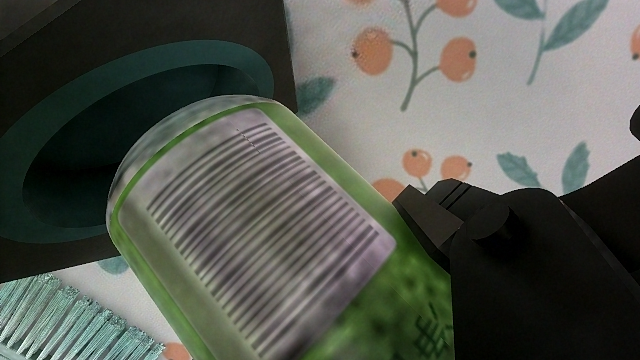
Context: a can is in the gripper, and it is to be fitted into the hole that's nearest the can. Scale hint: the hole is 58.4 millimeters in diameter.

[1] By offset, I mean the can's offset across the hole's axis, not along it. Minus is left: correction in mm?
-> -5.0 mm
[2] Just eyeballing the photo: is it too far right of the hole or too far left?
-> It's too far right.
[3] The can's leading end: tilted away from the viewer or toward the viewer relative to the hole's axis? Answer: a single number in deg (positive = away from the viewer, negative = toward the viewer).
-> 10.6
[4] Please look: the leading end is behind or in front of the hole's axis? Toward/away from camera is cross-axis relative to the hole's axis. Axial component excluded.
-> behind
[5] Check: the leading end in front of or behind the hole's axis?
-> behind
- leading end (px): (206, 163)
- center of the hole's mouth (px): (173, 153)
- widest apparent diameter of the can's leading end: 185 px
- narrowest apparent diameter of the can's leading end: 101 px
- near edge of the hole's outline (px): (112, 92)
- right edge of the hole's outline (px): (259, 96)
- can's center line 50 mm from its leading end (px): (322, 295)
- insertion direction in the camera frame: [-0.66, -0.75, 0.07]
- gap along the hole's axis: 4.6 mm
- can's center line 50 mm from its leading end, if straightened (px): (316, 293)
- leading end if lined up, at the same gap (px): (183, 166)
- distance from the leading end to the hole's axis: 8.9 mm
